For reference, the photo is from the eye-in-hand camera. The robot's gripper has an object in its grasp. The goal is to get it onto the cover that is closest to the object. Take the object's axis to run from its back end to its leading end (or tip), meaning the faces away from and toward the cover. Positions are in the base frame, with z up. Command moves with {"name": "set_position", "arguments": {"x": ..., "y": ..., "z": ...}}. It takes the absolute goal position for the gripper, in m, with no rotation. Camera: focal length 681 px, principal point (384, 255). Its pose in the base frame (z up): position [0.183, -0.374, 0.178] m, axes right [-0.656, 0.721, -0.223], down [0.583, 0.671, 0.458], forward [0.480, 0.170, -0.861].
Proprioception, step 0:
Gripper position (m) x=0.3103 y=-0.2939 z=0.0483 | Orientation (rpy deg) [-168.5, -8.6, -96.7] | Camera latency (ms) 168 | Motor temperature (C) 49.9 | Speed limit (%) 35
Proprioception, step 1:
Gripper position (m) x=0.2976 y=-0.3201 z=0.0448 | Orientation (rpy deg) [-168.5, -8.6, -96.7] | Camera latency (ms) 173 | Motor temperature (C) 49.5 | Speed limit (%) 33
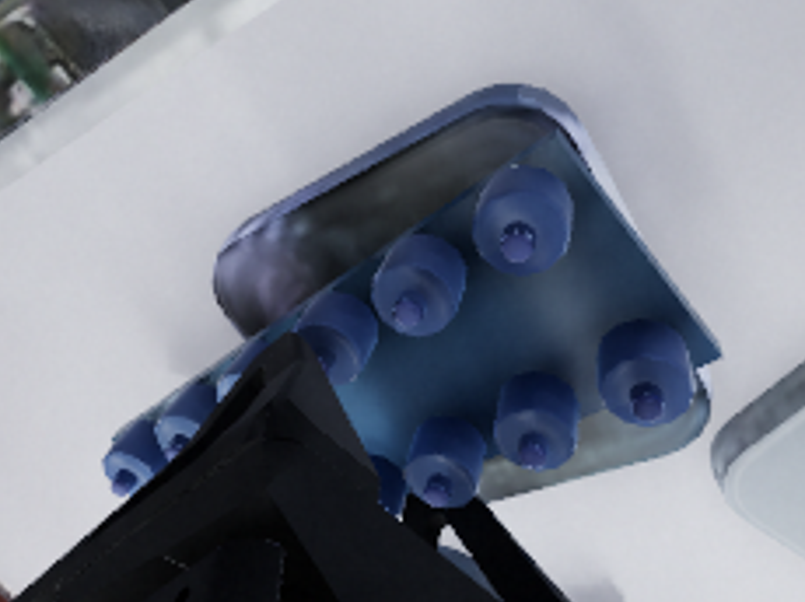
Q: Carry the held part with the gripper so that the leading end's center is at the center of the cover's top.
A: {"name": "set_position", "arguments": {"x": 0.2795, "y": -0.3086, "z": 0.0284}}
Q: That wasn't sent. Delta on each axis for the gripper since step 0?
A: x=-0.0127 y=-0.0262 z=-0.0035
